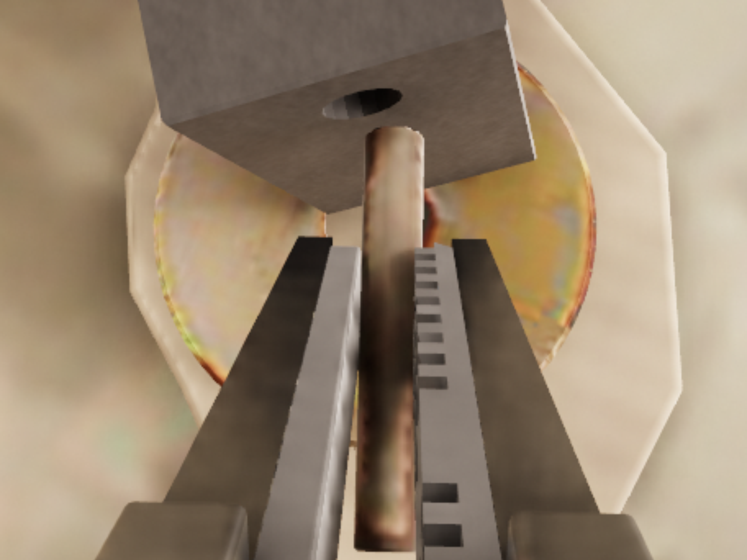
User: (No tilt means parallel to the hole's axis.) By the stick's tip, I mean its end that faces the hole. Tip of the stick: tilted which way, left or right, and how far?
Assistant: 13° to the right
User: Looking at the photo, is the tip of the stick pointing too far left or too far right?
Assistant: It's pointing too far right.
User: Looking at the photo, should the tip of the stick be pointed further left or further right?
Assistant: It should be pointed further left.
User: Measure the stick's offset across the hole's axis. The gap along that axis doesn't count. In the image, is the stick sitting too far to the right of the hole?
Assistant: Yes
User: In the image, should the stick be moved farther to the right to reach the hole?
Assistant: No
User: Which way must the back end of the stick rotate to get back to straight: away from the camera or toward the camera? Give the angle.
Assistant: Away from the camera, 9°
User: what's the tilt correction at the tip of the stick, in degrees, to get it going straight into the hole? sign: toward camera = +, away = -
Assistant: +9°
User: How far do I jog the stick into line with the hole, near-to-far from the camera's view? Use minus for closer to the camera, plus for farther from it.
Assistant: -3.1 mm
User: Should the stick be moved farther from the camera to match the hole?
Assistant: No
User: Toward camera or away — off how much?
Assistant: 3.1 mm away from the camera.
